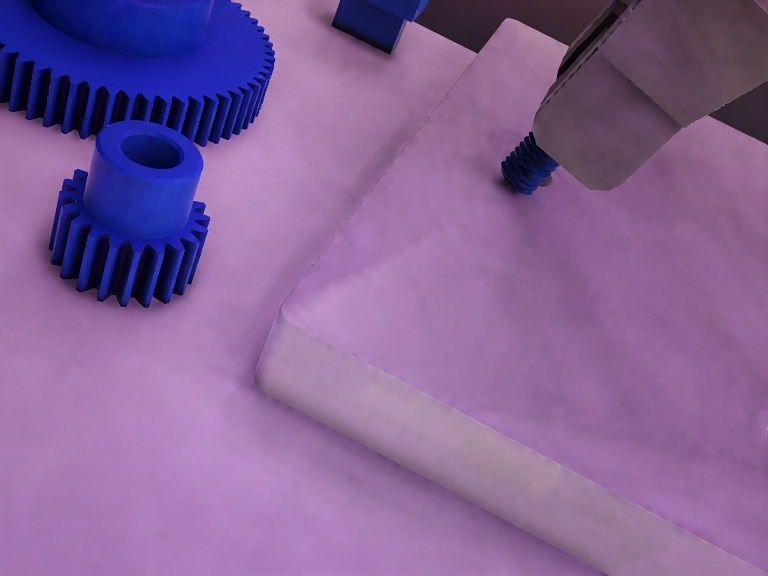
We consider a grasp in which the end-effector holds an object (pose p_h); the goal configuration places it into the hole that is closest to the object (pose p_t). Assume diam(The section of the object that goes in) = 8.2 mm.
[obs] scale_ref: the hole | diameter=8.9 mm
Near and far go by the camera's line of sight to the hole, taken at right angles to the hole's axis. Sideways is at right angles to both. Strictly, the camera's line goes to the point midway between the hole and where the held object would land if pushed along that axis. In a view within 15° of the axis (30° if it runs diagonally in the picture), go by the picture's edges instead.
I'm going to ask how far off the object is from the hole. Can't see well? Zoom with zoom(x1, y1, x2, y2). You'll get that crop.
zoom(430, 120, 580, 270)
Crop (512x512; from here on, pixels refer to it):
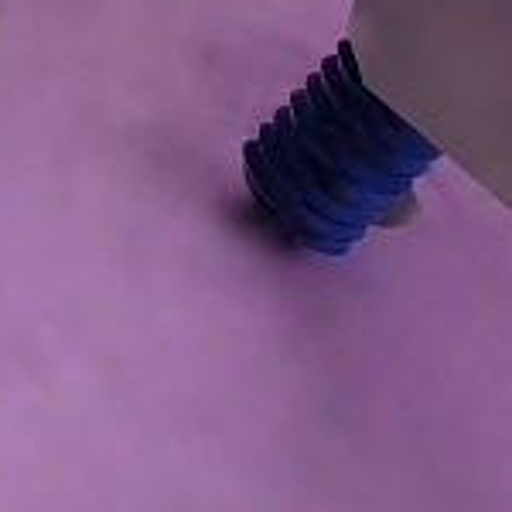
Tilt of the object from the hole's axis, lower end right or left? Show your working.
Lower end at (293, 201)
10 mm back along its center line: (416, 75)
If it were straight, that would be at (372, 49)
The difference has a component of 50.7 px right
At about 18.93 px/mm, that's 50.7 / 18.93 = 2.7 mm
Its tail end leans asin(2.7 / 10) = 16° that way, so its lower end points left
=> Left
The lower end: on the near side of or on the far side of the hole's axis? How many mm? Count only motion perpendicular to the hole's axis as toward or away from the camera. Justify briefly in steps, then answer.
Lower end at (293, 201), hole at (345, 176)
Gap along the axis ≈ 1.3 mm
Pushed straight in, it lands at (282, 221)
Its miss has a component of 68.1 px to the near side
Scale that way ≈ 7.99 px/mm
Offset = 68.1 / 7.99 = 8.5 mm
=> Near side, 8.5 mm
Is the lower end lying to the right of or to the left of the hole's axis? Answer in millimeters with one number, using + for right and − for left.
-1.9
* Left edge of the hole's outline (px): (274, 140)
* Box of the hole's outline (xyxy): [273, 129, 416, 224]
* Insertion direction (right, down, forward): [-0.34, 0.74, 0.58]
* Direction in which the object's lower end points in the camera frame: [-0.58, 0.61, 0.54]
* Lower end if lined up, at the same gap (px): (355, 157)
